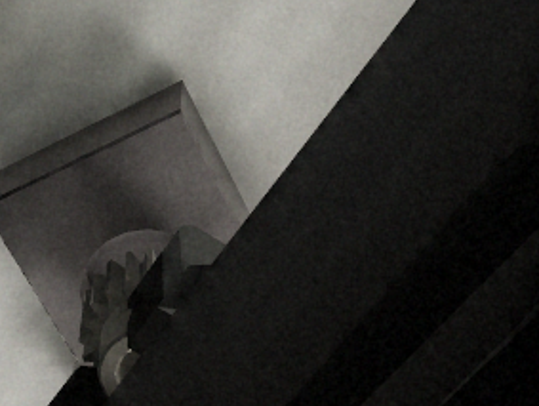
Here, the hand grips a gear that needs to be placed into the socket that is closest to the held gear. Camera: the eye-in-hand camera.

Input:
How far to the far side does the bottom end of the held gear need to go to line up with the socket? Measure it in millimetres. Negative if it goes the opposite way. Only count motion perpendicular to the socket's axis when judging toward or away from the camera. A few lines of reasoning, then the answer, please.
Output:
Leading end at [150, 310], socket at [148, 293]
Gap along the axis ≈ 11.3 mm
Pushed straight in, it lands at [153, 280]
Its miss has a component of 13.4 px to the near side
Scale that way ≈ 5.11 px/mm
Offset = 13.4 / 5.11 = 2.6 mm
Answer: 2.6
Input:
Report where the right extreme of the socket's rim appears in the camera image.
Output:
[217, 299]
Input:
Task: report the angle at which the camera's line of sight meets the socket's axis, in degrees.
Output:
27 degrees
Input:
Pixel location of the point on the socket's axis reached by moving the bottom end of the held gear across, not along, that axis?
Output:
[145, 323]
